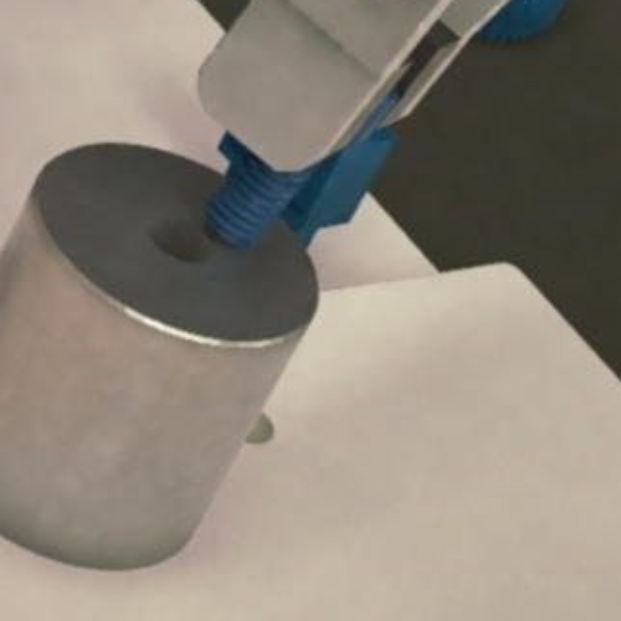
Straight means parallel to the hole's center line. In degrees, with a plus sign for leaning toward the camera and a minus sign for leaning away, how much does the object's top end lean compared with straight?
-8°
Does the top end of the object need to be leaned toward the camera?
Yes
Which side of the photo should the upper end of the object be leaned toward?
The left.
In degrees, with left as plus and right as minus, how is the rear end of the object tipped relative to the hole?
-10°
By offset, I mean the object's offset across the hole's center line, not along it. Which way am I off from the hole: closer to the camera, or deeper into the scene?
Deeper into the scene.
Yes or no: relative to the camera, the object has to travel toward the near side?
Yes
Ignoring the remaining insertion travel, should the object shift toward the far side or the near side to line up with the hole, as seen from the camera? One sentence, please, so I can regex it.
It should shift toward the near side.
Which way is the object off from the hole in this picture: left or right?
right
